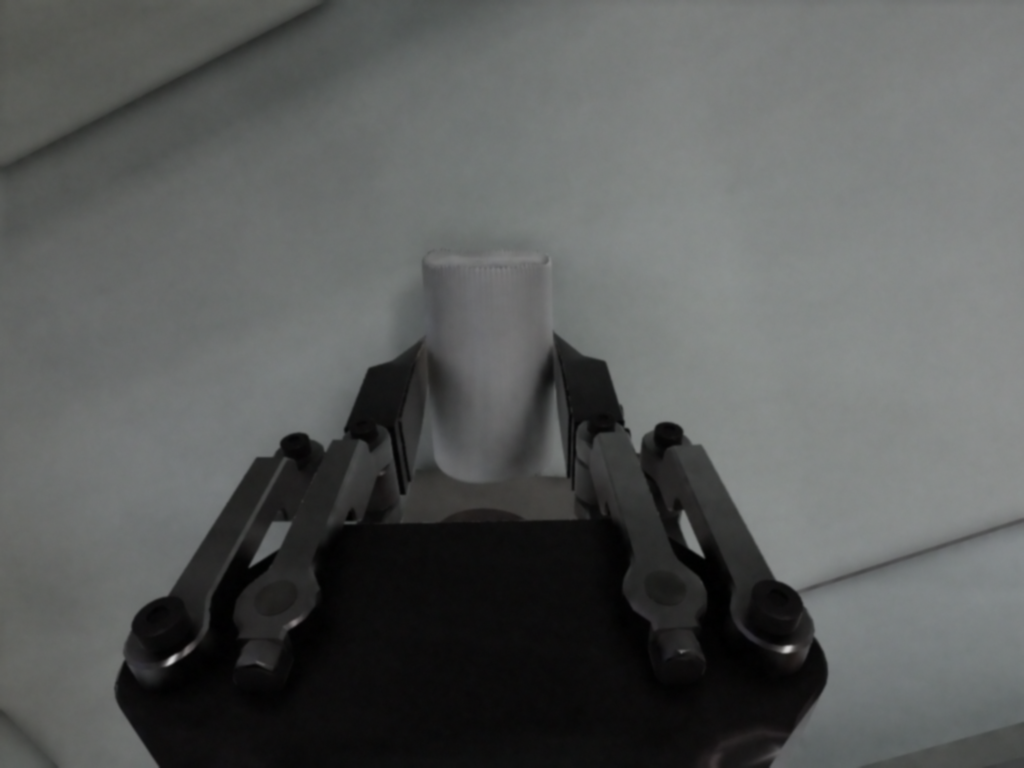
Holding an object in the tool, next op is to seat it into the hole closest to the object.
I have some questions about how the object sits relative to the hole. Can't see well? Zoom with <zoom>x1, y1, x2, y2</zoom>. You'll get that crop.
<zoom>260, 80, 840, 660</zoom>
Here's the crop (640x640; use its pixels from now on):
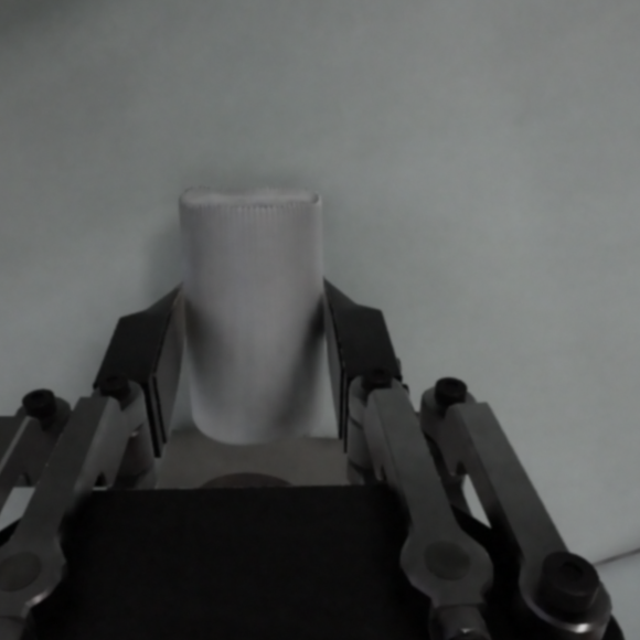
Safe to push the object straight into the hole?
Not yet. Swing the object's rear end 6 degrees right, pivoting on its leading end. Move the object 0.002 m towards the camera. Then push it straight in.
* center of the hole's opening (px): [251, 509]
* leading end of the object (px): [258, 416]
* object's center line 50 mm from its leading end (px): [251, 244]
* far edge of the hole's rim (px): [253, 472]
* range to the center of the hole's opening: 20.1 cm
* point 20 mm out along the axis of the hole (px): [255, 452]
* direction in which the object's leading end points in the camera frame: [0.03, 0.94, 0.34]
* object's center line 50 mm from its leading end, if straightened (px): [271, 246]
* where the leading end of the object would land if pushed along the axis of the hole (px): [251, 505]
